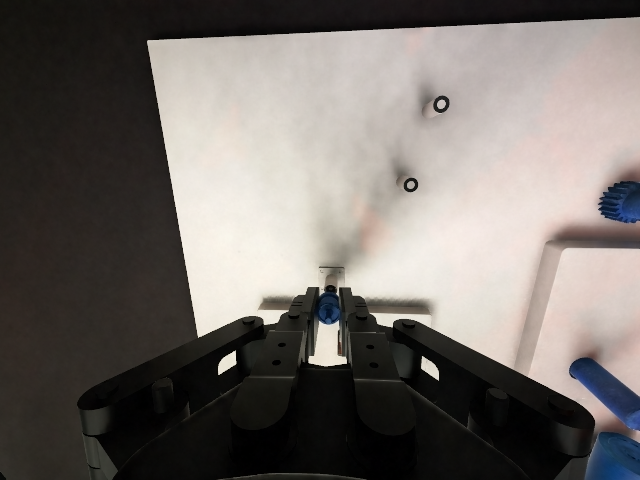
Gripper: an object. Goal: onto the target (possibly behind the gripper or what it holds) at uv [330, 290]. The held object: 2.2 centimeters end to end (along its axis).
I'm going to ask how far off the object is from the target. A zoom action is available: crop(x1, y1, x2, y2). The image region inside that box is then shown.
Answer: crop(290, 260, 390, 360)
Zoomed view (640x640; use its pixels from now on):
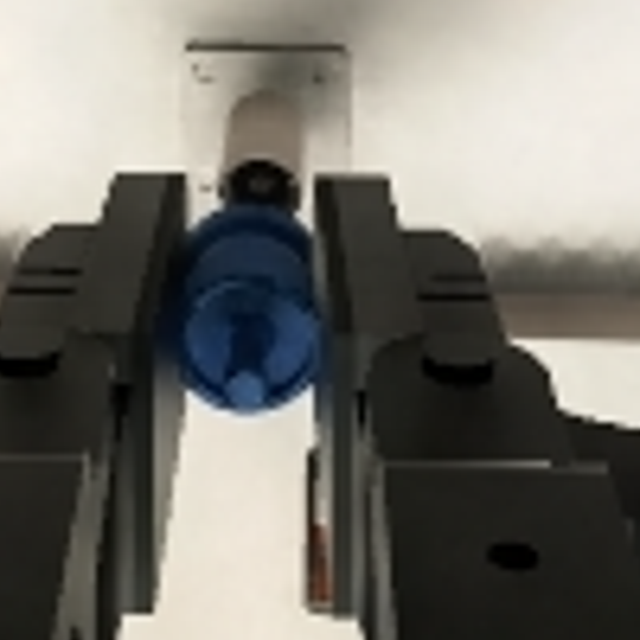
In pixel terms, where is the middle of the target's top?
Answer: (260, 195)
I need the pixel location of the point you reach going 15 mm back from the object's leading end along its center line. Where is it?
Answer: (248, 345)
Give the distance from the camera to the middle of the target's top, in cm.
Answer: 16.5 cm
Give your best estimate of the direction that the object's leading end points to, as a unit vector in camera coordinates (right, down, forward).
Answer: [0.05, -0.23, 0.97]
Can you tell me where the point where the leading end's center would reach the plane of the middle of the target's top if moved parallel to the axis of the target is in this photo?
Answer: (252, 258)
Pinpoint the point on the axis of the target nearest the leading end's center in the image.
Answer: (260, 204)
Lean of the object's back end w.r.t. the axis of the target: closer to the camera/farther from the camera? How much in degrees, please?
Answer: 4° closer
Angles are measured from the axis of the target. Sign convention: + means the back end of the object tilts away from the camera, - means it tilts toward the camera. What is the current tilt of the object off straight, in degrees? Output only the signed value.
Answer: -4
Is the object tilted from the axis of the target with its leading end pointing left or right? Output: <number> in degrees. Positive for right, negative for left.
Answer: -1
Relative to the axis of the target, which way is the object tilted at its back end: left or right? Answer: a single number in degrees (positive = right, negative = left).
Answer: 1
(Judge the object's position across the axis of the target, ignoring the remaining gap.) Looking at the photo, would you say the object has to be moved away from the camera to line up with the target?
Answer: No
